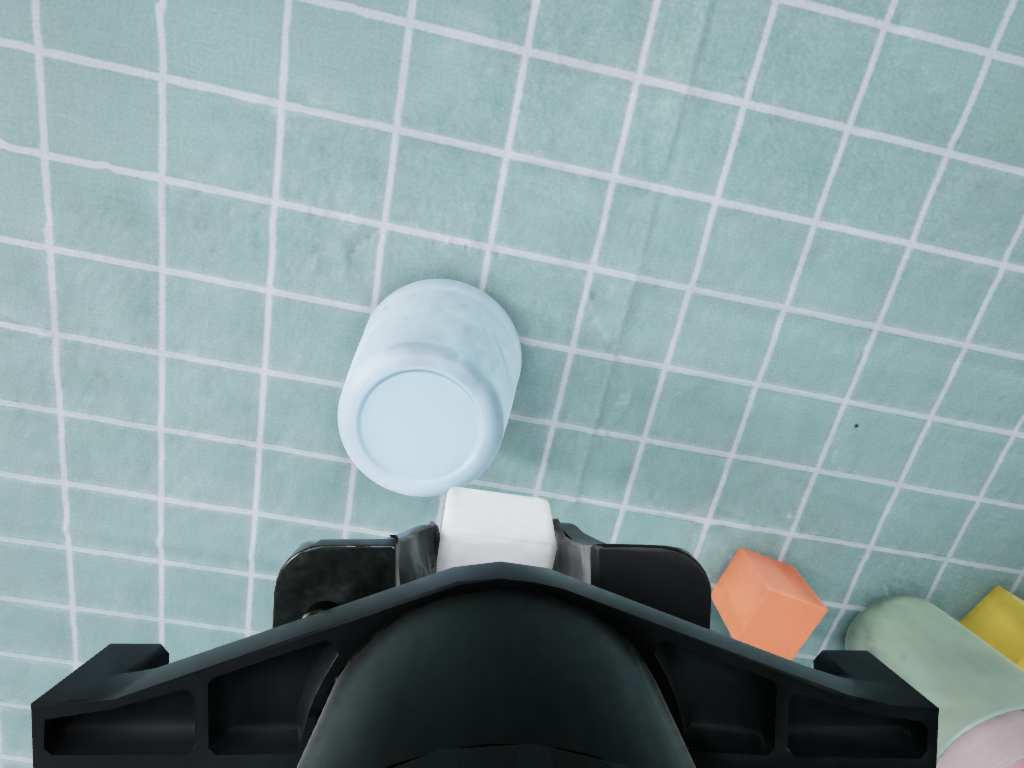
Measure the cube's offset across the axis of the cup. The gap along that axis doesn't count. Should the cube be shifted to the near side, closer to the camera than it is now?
Yes
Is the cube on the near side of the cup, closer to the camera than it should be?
No
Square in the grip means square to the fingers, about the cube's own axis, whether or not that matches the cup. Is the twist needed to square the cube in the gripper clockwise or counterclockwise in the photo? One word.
counterclockwise
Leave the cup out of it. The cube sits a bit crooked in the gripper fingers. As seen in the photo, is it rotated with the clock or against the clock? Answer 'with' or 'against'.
with
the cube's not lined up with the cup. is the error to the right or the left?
to the right
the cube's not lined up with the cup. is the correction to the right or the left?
to the left
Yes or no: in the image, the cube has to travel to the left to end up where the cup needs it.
Yes
